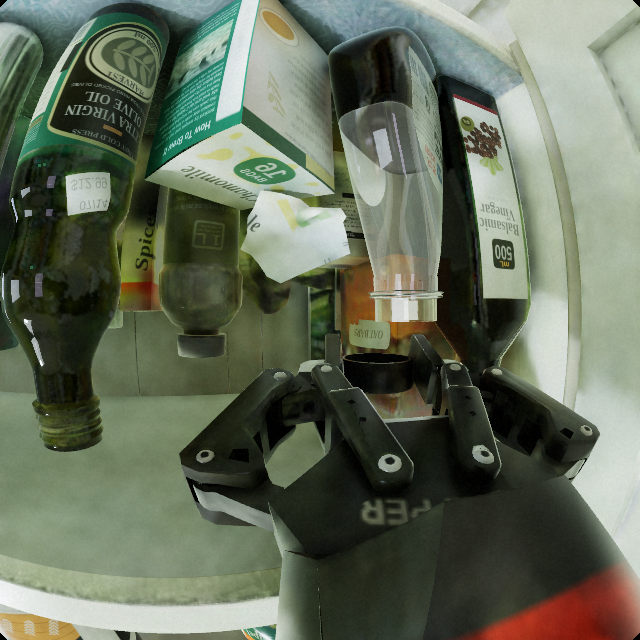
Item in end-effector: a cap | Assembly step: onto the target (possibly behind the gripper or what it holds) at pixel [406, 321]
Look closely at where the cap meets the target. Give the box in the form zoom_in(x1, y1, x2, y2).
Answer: zoom_in(260, 260, 450, 450)
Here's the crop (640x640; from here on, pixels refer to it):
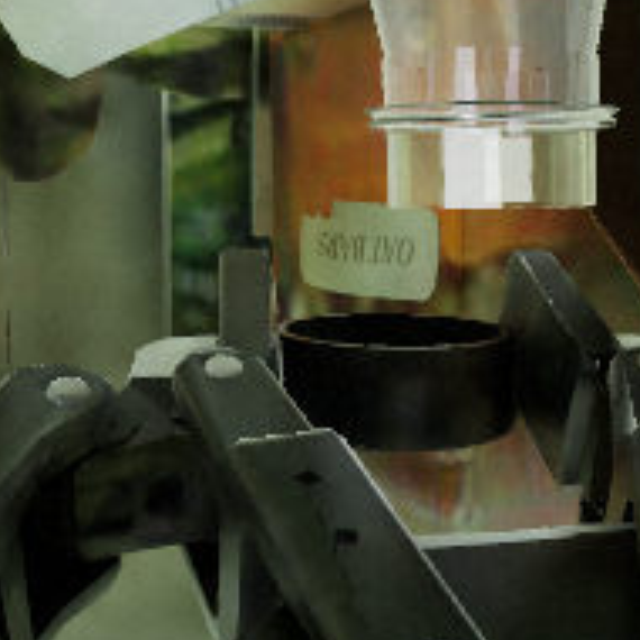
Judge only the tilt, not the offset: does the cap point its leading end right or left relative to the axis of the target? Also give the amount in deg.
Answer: 0°
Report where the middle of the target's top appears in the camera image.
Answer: (492, 206)
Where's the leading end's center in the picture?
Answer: (395, 327)
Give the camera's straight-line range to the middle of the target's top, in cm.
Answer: 16.7 cm
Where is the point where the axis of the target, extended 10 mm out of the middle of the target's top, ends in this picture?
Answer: (492, 269)
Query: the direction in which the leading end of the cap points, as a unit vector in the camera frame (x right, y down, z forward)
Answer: [-0.01, -1.00, -0.03]
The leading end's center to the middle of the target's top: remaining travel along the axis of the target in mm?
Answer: 18.7 mm
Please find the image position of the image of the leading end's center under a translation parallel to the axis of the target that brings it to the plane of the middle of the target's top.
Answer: (395, 207)
